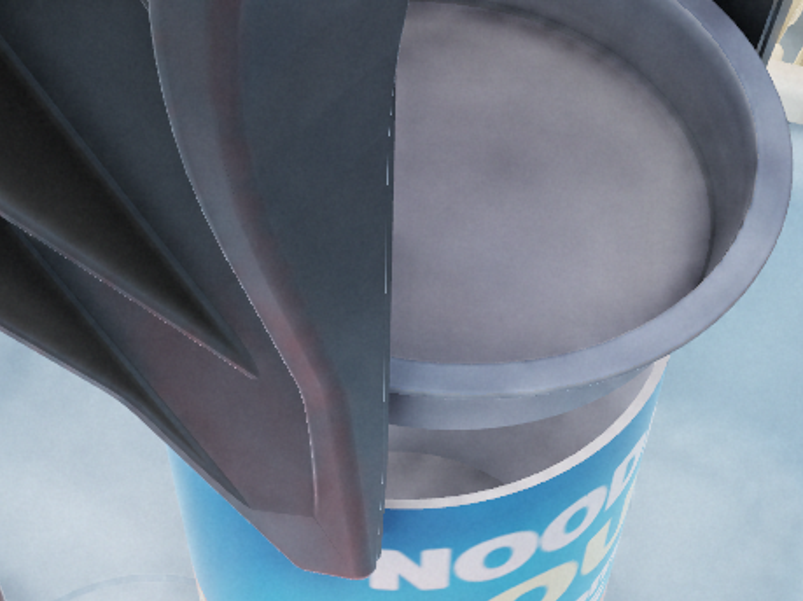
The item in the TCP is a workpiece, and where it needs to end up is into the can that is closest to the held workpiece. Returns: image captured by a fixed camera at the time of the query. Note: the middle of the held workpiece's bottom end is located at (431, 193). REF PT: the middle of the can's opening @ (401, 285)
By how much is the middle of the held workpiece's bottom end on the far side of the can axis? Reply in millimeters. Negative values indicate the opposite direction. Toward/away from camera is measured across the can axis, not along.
-1.5

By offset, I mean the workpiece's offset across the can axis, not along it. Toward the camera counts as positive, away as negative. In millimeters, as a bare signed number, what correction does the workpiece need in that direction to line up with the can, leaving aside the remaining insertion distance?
-1.5

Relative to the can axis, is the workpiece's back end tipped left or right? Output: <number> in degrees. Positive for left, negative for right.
-5

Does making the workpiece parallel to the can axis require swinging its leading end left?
No

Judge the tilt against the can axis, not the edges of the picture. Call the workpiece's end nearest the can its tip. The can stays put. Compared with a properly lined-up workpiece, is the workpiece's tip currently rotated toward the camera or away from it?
The tip is rotated 4° away from the camera.
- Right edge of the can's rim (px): (668, 289)
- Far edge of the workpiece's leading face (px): (437, 5)
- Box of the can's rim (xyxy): [147, 115, 666, 498]
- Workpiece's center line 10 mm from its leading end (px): (442, 124)
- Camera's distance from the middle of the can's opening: 15.1 cm
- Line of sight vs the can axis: 42°
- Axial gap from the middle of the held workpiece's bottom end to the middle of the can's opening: 16.1 mm
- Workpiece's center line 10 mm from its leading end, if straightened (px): (434, 119)
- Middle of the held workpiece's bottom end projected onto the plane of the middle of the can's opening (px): (427, 295)
